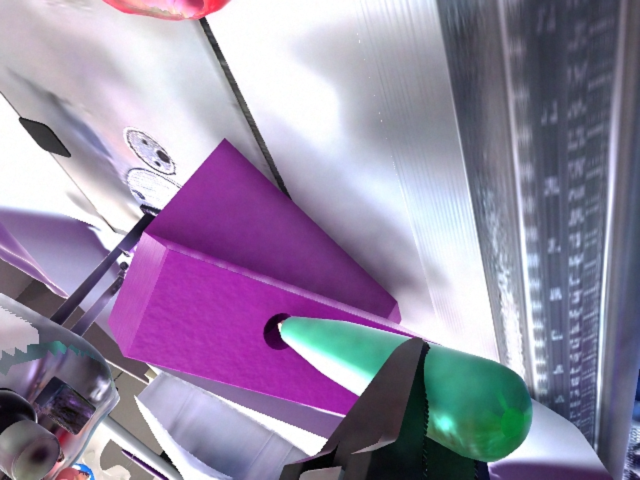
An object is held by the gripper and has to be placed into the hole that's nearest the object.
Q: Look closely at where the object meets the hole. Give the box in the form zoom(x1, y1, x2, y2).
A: zoom(240, 270, 340, 370)
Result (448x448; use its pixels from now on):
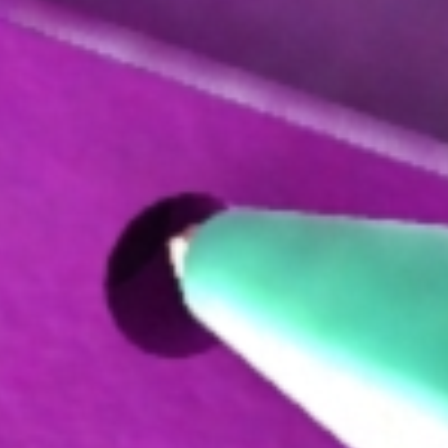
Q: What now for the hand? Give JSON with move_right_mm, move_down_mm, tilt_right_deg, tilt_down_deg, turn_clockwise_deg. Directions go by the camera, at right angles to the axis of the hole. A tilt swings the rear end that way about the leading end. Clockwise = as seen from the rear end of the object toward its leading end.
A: {"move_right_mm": 1.4, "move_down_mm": 3.0, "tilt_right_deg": -4, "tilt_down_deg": 4, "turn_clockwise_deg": 0}
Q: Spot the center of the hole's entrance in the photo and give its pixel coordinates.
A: (184, 275)
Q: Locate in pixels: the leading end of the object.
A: (177, 244)
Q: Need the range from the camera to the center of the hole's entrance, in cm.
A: 19.8 cm
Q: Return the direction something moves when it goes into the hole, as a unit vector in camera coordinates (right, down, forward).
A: [-0.41, -0.13, 0.90]
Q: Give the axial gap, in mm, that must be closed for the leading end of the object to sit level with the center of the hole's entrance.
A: 2 mm
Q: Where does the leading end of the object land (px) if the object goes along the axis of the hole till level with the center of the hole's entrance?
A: (165, 236)
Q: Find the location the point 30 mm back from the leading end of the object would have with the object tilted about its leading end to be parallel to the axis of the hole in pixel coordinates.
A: (362, 373)
